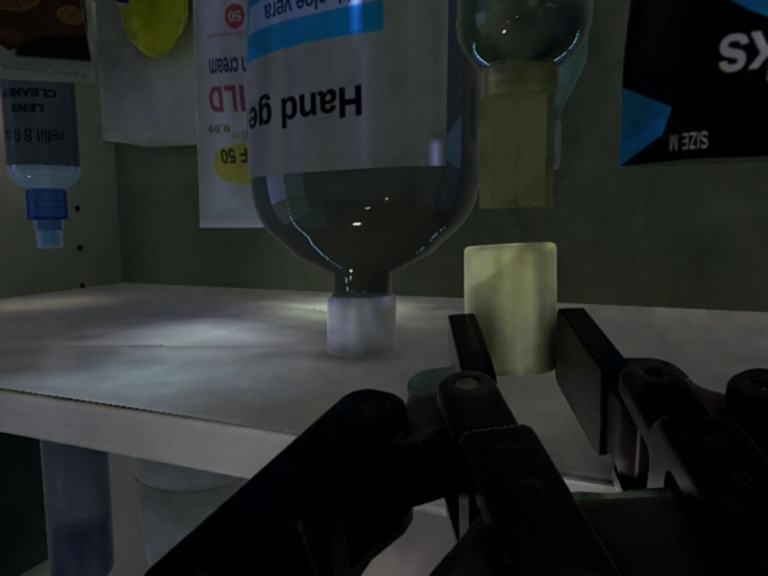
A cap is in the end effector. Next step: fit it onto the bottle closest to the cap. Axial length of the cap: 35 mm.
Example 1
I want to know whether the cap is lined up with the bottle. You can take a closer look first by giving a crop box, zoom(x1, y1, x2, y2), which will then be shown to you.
zoom(390, 180, 630, 420)
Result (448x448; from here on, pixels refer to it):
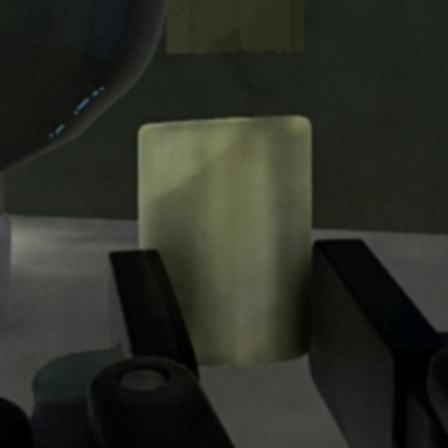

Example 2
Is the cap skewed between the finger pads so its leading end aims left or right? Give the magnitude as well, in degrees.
right, 1 degree

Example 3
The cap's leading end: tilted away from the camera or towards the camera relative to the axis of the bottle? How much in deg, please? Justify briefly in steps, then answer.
If it were straight, the cap would be seen about 93° from end-on
It's seen about 89° from end-on
Its rear end leans 93 - 89 = 4° towards the camera, so its leading end points away from the camera
Answer: away, 4 degrees

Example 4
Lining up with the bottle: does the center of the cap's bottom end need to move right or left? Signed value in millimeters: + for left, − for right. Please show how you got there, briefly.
Leading end at (222, 120), bottle at (234, 52)
Gap along the axis ≈ 10.0 mm
Pushed straight on, it lands at (223, 51)
Its miss has a component of 10.9 px left
Scale that way ≈ 6.77 px/mm
Offset = 10.9 / 6.77 = 1.6 mm
Answer: -1.6

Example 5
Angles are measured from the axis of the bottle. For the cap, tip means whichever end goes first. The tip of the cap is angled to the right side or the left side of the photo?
It is angled to the left side.

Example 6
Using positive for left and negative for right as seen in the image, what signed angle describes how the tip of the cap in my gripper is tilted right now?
3°
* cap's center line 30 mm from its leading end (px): (230, 322)
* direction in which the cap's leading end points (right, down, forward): [-0.05, -1.00, -0.04]
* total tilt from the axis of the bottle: 5 degrees
